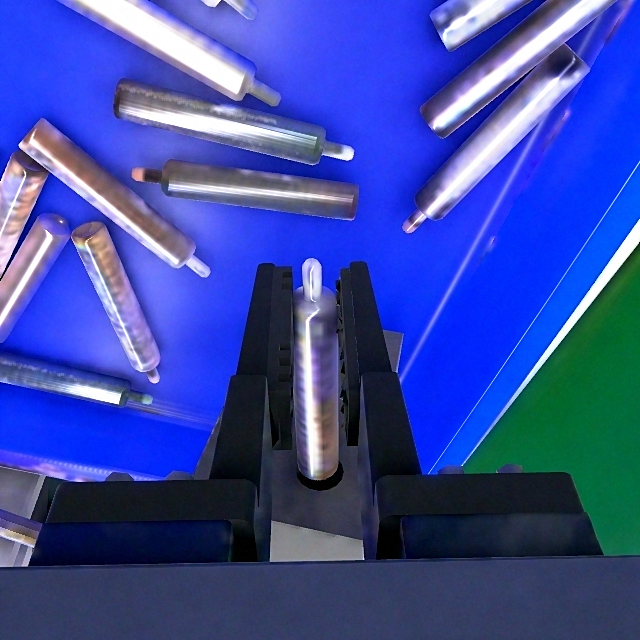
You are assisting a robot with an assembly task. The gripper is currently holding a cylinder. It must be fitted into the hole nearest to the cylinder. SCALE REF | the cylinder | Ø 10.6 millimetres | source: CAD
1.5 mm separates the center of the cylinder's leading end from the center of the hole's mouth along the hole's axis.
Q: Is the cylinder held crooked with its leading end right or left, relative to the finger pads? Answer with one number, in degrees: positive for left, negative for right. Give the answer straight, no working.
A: -1
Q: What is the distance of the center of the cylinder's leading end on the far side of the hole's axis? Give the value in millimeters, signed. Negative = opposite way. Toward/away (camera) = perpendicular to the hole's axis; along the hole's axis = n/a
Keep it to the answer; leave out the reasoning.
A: 1
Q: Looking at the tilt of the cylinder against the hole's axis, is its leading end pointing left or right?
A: right
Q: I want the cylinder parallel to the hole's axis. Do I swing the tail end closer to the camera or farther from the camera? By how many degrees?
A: 1° closer
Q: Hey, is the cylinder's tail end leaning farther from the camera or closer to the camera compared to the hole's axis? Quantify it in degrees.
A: 1° farther
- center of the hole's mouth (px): (319, 470)
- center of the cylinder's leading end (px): (318, 465)
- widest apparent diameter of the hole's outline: 48 px
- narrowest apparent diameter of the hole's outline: 39 px
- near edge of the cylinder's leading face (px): (317, 481)
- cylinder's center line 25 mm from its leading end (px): (315, 399)
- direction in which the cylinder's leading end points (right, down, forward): [0.02, 0.78, 0.63]
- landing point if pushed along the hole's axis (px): (317, 468)
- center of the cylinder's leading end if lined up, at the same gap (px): (319, 467)
